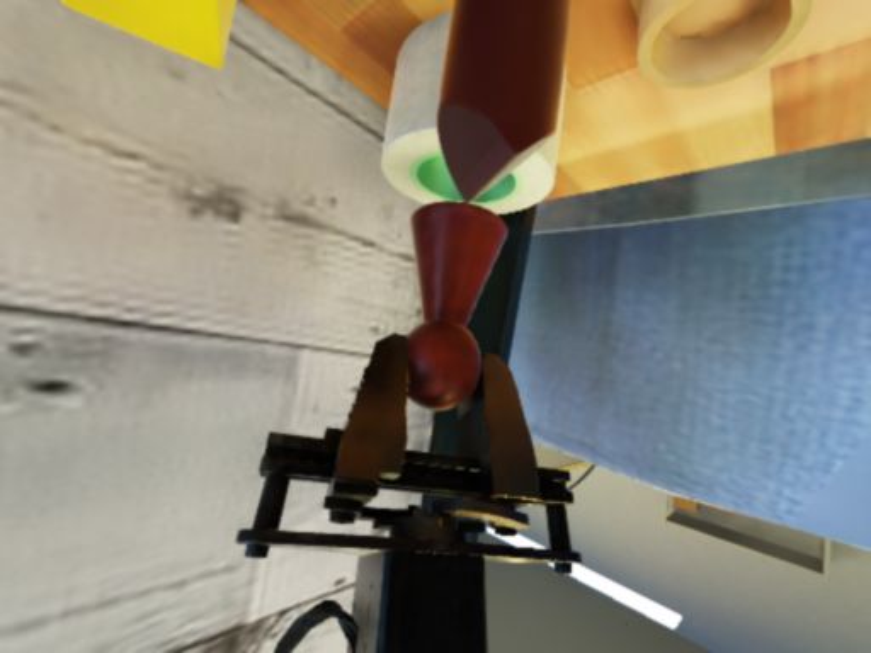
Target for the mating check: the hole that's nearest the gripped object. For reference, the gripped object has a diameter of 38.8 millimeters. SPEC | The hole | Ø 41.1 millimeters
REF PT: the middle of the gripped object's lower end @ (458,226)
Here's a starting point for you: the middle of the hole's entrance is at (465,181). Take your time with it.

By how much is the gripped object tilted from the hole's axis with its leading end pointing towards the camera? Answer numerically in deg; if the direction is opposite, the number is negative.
-7.7
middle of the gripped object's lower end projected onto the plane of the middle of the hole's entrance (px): (465,176)
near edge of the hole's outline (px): (469,154)
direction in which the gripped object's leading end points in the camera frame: [0.14, -0.97, 0.22]
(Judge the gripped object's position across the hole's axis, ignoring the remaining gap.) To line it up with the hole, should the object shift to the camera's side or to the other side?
the other side
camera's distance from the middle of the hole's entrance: 17.0 cm
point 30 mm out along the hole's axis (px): (455,251)
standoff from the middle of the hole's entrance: 21.2 mm
